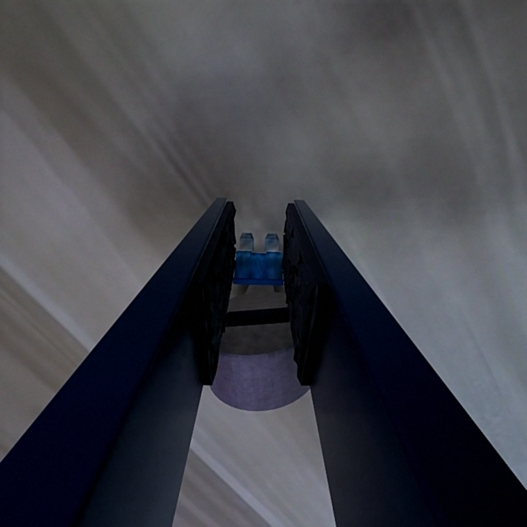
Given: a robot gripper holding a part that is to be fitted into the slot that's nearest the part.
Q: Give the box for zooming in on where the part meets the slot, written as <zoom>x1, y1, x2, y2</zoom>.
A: <zoom>190, 210, 320, 340</zoom>
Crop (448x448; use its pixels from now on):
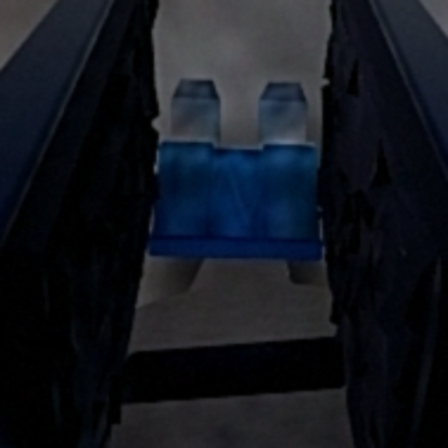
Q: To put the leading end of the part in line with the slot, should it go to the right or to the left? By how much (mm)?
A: left, 1.9 mm
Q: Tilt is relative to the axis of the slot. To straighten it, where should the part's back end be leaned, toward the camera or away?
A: It should be leaned toward the camera.
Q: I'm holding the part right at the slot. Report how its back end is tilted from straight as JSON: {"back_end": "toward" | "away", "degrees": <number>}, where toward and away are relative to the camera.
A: {"back_end": "away", "degrees": 8}
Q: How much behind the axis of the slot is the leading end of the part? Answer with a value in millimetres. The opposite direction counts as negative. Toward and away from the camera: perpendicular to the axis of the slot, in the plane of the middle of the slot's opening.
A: 3.4
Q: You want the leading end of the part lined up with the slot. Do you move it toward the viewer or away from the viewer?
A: toward
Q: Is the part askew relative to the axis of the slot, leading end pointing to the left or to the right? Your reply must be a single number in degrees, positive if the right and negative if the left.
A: -8
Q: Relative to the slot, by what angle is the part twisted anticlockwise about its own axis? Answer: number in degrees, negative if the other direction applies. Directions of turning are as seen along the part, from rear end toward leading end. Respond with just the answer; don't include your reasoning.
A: 3
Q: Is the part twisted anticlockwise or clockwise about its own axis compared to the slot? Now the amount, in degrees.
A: anticlockwise, 3 degrees
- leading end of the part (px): (235, 253)
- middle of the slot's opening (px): (231, 368)
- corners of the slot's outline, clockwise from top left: (129, 352), (339, 335), (347, 388), (112, 405)
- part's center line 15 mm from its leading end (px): (239, 117)
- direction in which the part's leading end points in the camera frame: [-0.03, 0.99, 0.17]
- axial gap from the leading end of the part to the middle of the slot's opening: 12.3 mm
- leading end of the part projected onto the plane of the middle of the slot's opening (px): (246, 351)
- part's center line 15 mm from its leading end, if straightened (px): (220, 121)
